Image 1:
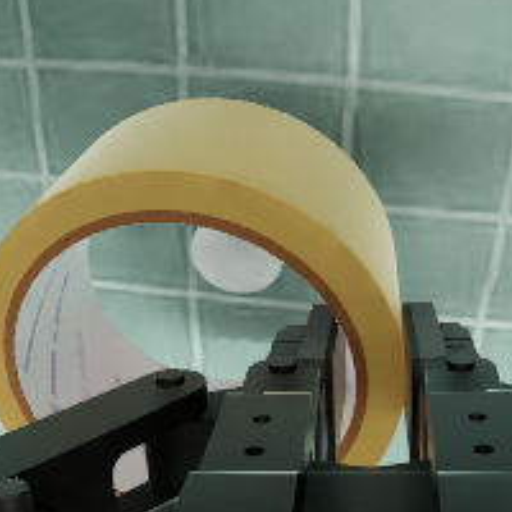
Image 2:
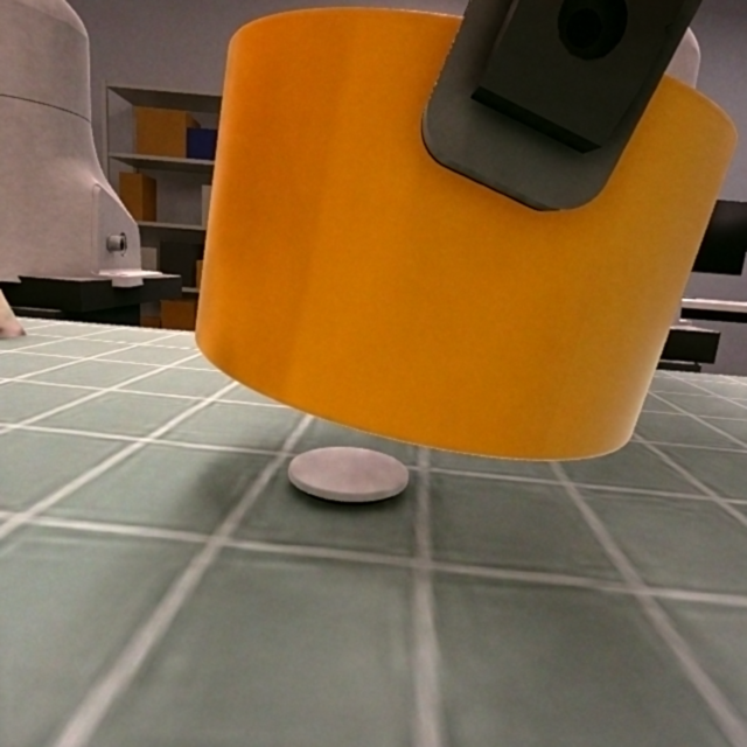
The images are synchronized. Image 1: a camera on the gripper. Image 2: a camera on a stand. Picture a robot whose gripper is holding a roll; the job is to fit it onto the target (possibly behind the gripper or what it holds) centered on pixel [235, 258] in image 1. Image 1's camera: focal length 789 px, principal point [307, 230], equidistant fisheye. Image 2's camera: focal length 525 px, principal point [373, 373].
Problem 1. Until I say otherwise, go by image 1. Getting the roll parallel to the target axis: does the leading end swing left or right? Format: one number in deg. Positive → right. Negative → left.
1

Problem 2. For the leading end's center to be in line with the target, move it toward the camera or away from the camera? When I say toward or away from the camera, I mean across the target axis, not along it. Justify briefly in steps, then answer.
Image 1: leading end at [218, 268], target at [235, 258]
Image 2: leading end at [410, 367], target at [349, 459]
Let g be the gap along the axis, d the offset away from image 1's camera, and s the offset to the right in image 1
s ≈ -3.4 mm
In image 1 it looks 3.9 mm out along the axis: 0.58 g + 0.81 d + 0.01 s = 3.9
In image 2 it looks 21.7 mm out along the axis: 0.93 g + 0.14 d - 0.33 s = 21.7
Solving: g = 24.0 mm, d = -12.3 mm
Answer: Away

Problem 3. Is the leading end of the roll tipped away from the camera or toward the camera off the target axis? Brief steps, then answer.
Leading end at [218, 268]
30 mm back along its center line: [199, 325]
If it were straight, that would be at [192, 338]
The difference has a component of 13.3 px toward the camera
At about 3.15 px/mm, that's 13.3 / 3.15 = 4.2 mm
Its tail end leans asin(4.2 / 30) = 8° that way, so its leading end points away from the camera
Answer: Away
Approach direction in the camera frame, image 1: [0.12, -0.52, 0.85]
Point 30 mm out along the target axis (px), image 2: [358, 336]
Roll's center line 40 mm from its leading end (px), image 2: [452, 186]
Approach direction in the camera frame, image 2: [-0.08, 0.98, 0.20]
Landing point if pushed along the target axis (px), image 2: [401, 465]
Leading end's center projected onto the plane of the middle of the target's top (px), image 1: [235, 223]

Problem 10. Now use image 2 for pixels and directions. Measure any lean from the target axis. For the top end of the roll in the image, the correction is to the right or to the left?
left

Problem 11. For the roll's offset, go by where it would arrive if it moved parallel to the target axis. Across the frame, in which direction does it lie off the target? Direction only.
right
